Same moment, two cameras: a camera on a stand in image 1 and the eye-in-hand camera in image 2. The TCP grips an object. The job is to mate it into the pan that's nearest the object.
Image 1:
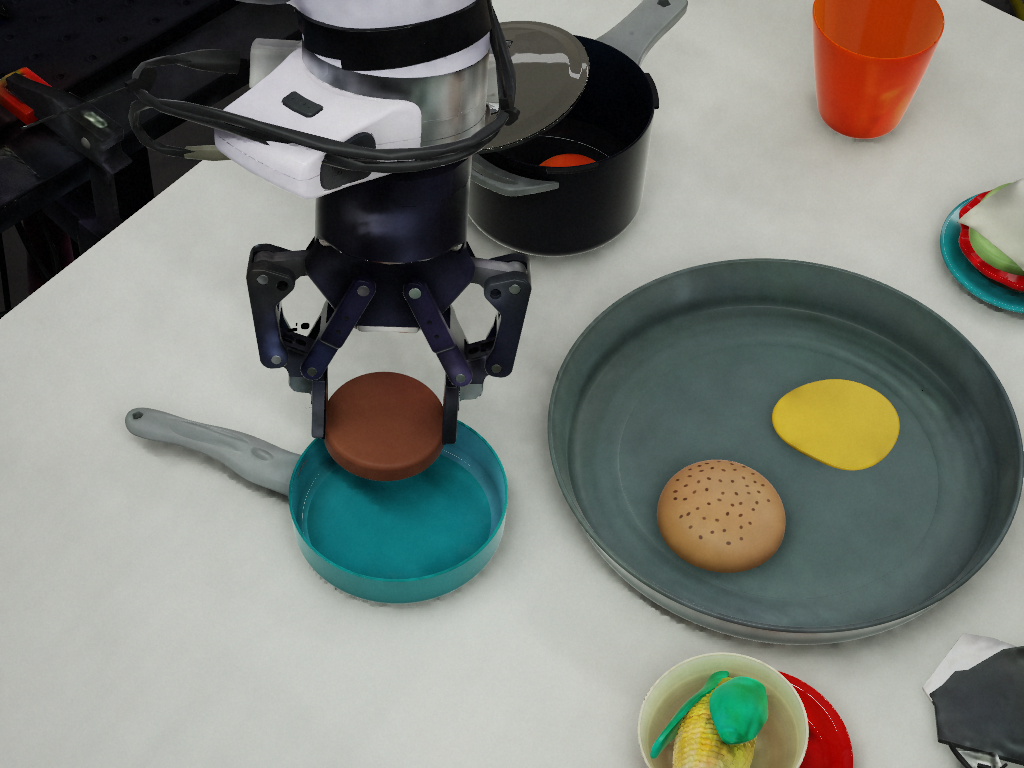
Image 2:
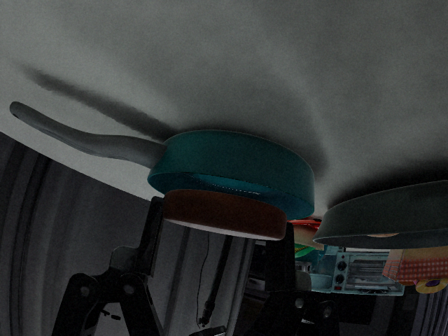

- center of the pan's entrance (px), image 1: [398, 491]
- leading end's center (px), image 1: [385, 433]
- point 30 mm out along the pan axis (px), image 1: [397, 455]
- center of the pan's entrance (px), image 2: [228, 203]
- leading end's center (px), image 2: [226, 206]
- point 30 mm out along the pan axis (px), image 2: [220, 246]
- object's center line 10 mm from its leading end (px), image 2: [223, 225]
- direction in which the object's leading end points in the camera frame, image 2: [0.18, -0.93, 0.34]
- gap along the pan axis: 8.1 mm
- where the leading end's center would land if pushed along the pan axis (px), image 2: [229, 191]
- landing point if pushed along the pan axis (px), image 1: [385, 443]
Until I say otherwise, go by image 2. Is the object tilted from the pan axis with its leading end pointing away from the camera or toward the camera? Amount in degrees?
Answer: 0°
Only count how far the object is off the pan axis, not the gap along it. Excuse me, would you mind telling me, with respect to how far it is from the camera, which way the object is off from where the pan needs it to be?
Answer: Too near the camera
